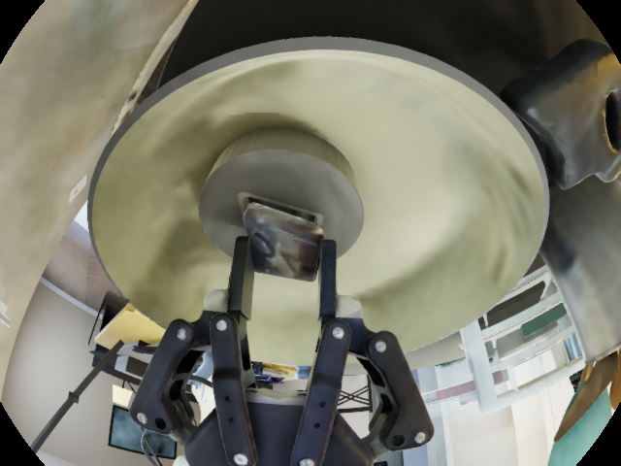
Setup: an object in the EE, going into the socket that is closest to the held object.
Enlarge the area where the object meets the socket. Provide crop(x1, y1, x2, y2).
crop(230, 160, 360, 290)
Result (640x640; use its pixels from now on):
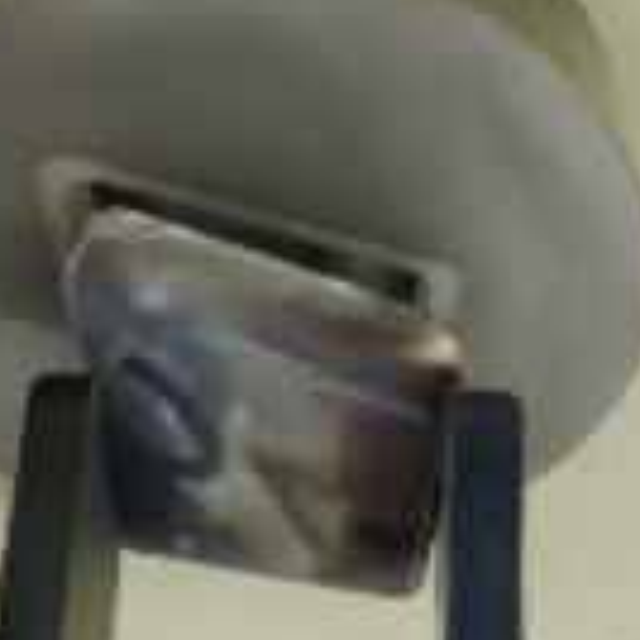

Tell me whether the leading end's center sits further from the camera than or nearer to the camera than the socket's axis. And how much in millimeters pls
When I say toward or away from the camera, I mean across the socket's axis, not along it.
0.5 mm nearer

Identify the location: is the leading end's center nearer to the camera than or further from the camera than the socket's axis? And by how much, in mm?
0.5 mm nearer

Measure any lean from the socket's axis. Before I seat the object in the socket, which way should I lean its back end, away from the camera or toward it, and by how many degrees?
Away from the camera, by 18 degrees.

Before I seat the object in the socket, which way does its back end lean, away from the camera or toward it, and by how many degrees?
Toward the camera, by 18 degrees.

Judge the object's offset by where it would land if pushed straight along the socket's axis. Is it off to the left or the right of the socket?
right

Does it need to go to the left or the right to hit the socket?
left

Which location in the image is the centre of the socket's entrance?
(243, 323)

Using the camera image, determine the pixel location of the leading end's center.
(263, 373)

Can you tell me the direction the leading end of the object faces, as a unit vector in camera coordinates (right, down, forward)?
[-0.04, -0.49, 0.87]

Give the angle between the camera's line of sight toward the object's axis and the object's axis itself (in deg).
30

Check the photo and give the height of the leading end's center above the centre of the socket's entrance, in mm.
8.0

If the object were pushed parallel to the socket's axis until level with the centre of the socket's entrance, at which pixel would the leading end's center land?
(267, 323)
